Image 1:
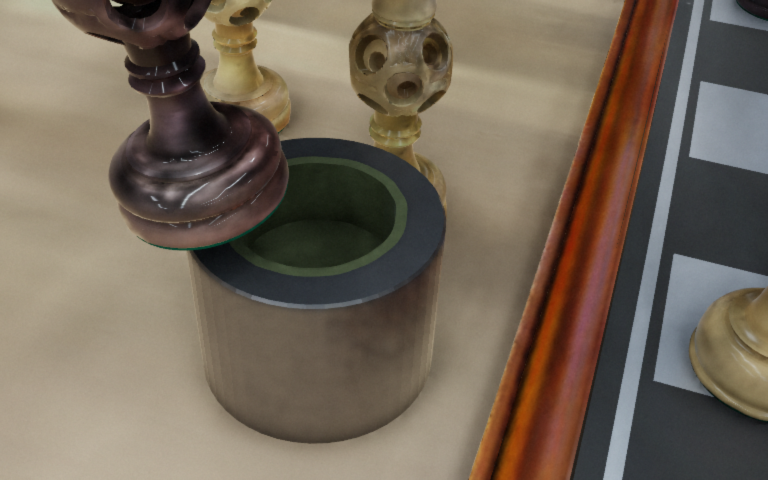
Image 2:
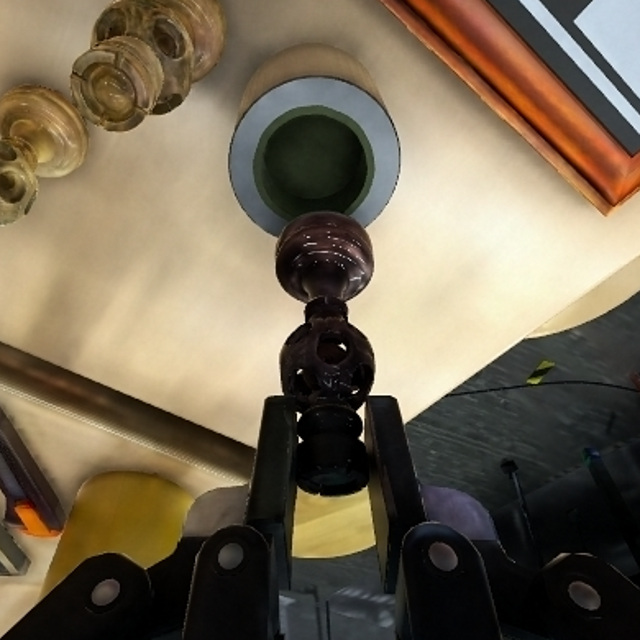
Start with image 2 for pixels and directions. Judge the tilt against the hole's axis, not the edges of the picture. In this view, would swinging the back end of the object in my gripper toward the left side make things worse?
Yes
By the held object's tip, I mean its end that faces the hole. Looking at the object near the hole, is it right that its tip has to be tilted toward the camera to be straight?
No
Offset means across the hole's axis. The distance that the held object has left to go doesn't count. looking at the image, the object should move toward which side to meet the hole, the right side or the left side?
the left side
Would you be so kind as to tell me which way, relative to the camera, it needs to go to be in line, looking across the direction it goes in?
Toward the camera
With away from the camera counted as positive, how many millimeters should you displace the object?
-20.9 mm
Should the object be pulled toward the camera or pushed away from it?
pulled
